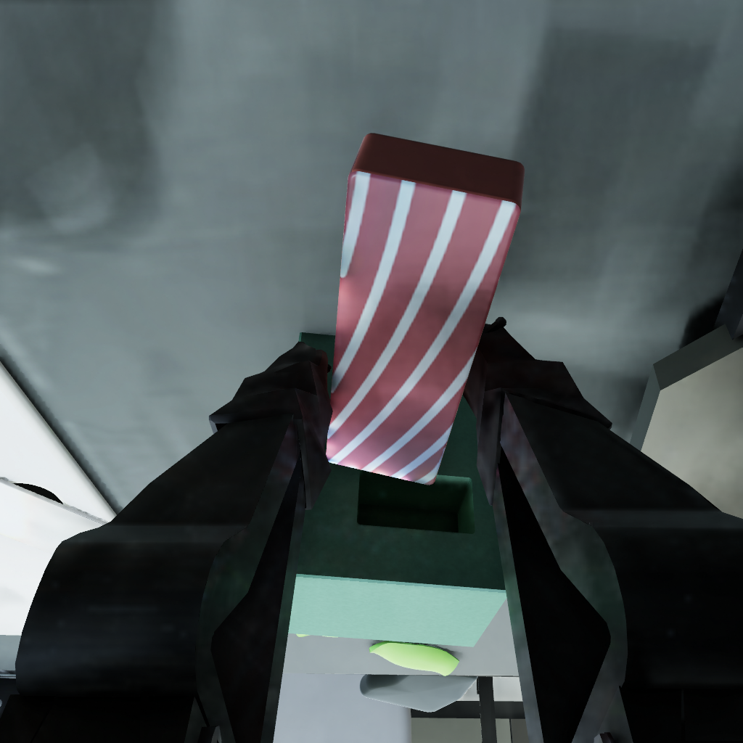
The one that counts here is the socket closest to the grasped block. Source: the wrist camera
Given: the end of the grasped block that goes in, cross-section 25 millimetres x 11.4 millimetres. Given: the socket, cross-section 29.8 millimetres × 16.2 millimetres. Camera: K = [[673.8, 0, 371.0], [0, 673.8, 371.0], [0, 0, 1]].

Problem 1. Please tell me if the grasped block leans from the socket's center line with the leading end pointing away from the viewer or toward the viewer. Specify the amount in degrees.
1° toward
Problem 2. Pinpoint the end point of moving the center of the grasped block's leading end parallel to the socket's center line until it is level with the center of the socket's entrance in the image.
[373, 500]
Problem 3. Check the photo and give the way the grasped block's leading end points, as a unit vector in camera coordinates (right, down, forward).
[-0.09, 0.64, 0.76]
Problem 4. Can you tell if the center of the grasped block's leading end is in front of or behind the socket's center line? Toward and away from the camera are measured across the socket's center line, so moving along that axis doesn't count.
In front
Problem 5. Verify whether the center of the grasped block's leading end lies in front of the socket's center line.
Yes
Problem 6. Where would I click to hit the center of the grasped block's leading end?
[383, 454]
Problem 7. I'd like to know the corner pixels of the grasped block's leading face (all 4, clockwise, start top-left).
[336, 423], [440, 446], [433, 487], [324, 462]
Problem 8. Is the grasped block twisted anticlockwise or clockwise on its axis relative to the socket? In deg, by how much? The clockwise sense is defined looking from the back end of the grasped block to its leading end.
9° clockwise
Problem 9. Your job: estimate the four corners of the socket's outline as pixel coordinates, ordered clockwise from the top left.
[360, 468], [471, 477], [475, 534], [356, 524]
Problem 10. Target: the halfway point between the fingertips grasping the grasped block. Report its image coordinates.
[396, 359]
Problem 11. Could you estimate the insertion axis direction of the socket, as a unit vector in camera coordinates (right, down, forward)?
[-0.10, 0.63, 0.77]
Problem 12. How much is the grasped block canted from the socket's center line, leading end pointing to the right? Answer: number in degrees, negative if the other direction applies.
0
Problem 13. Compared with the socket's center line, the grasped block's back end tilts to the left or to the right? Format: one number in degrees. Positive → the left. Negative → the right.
0
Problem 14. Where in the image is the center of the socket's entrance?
[416, 500]
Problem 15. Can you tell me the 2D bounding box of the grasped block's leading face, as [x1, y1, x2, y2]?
[324, 423, 440, 487]
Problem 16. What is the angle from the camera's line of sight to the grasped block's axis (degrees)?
34
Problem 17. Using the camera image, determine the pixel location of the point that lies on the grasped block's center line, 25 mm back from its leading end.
[397, 386]
